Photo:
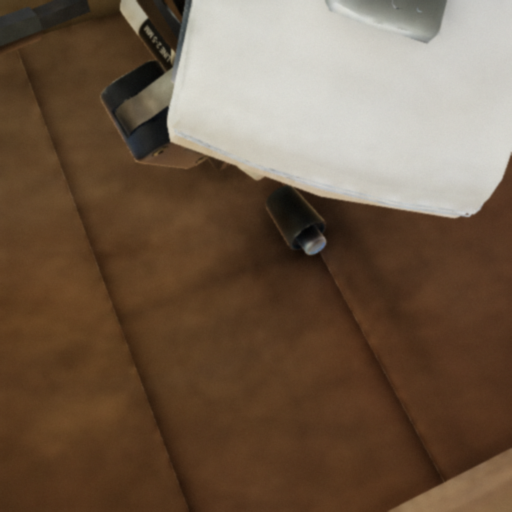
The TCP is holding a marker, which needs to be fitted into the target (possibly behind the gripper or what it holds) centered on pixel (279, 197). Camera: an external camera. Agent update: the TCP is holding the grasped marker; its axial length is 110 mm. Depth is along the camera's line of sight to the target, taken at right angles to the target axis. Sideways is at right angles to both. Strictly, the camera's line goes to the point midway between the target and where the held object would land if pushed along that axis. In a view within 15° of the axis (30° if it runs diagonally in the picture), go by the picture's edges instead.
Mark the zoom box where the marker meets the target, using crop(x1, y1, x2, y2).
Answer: crop(230, 130, 330, 230)
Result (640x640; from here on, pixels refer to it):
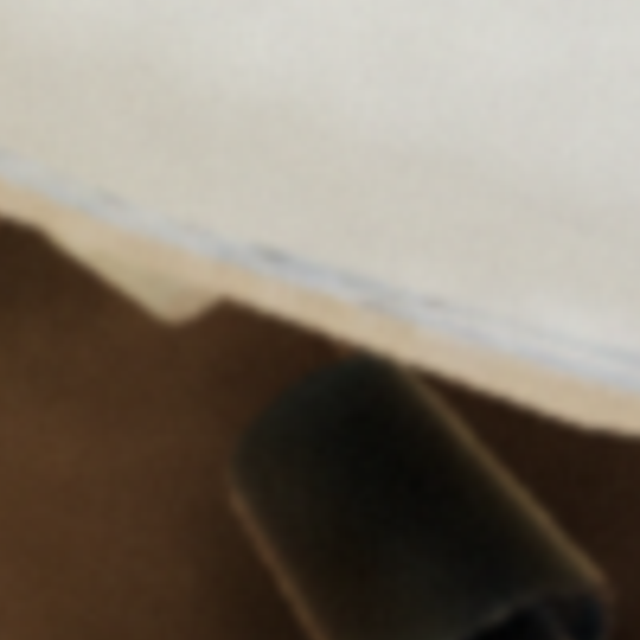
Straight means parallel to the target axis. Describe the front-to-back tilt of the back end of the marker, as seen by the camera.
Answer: Leaning toward the camera
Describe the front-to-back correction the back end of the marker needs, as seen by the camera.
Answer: Leaning away from the camera
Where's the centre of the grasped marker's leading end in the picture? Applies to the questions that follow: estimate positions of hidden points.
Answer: (210, 286)
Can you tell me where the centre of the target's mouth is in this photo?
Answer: (318, 432)
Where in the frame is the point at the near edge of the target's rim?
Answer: (289, 392)
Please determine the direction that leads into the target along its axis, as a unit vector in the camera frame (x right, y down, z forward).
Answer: [0.52, 0.75, -0.42]
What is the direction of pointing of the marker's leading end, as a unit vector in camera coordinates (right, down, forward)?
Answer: [0.56, 0.80, -0.21]
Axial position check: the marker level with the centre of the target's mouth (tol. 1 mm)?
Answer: no
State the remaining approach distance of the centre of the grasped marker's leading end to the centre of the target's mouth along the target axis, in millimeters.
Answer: 14.4 mm
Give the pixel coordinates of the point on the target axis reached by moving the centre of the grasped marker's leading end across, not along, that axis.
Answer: (211, 288)
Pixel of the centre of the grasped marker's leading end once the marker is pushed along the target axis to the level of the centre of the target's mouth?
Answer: (317, 431)
